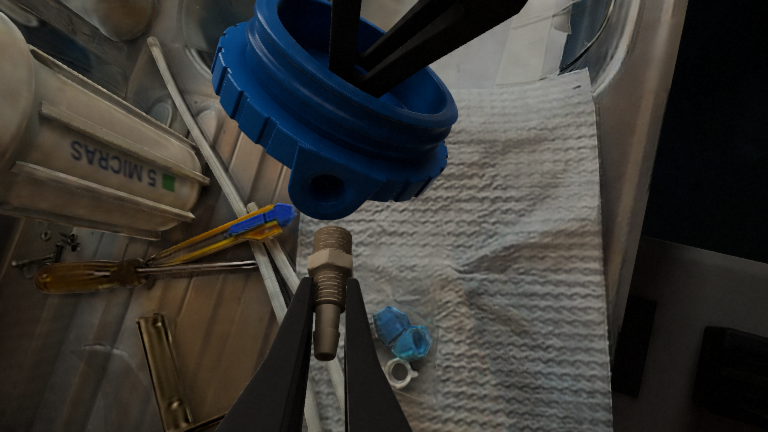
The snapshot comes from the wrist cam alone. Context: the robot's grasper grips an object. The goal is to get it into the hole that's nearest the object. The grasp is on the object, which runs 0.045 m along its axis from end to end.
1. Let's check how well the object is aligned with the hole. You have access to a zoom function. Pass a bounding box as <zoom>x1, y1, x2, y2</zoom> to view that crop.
<zoom>190, 100, 480, 390</zoom>
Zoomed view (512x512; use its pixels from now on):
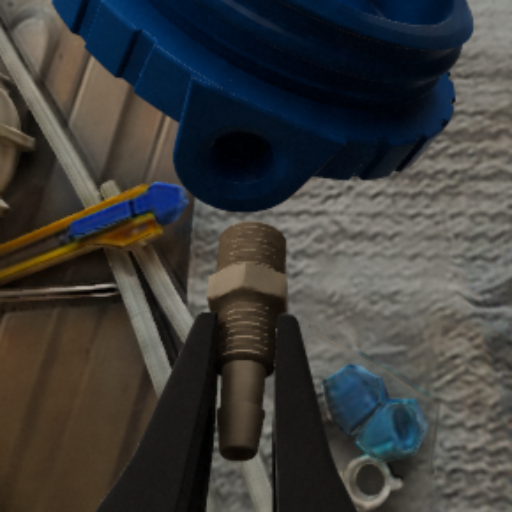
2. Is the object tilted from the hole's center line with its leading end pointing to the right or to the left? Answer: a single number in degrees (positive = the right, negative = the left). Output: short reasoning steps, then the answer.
Leading end at [253, 240]
30 mm back along its center line: [243, 374]
If it were straight, that would be at [246, 361]
The difference has a component of 2.2 px to the left
At about 5.82 px/mm, that's 2.2 / 5.82 = 0.4 mm
Its tail end leans asin(0.4 / 30) = 1° that way, so its leading end points to the right
Final answer: 1
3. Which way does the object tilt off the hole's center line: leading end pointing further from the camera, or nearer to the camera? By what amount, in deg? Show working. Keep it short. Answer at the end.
If it were straight, the object would be seen about 44° from end-on
It's seen about 52° from end-on
Its tail end leans 52 - 44 = 8° further from the camera, so its leading end points nearer to the camera
Final answer: nearer, 8°
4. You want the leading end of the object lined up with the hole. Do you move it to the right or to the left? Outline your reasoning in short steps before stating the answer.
Leading end at [253, 240], hole at [241, 163]
Gap along the axis ≈ 14.5 mm
Pushed straight in, it lands at [255, 193]
Its miss has a component of 16.0 px to the right
Scale that way ≈ 4.78 px/mm
Offset = 16.0 / 4.78 = 3.3 mm
Final answer: left
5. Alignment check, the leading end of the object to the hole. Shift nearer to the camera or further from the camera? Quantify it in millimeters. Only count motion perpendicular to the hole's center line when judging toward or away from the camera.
nearer, 7.9 mm
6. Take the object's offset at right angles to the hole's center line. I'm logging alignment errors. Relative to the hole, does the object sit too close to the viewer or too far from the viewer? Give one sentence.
It sits too far from the viewer.
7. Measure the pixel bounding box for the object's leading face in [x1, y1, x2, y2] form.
[219, 219, 286, 260]
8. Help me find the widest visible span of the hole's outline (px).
84 px
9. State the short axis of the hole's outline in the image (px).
65 px
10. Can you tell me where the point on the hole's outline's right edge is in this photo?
[283, 166]
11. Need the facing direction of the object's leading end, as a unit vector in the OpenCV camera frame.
[-0.02, -0.75, 0.66]
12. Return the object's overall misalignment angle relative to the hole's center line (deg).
8°
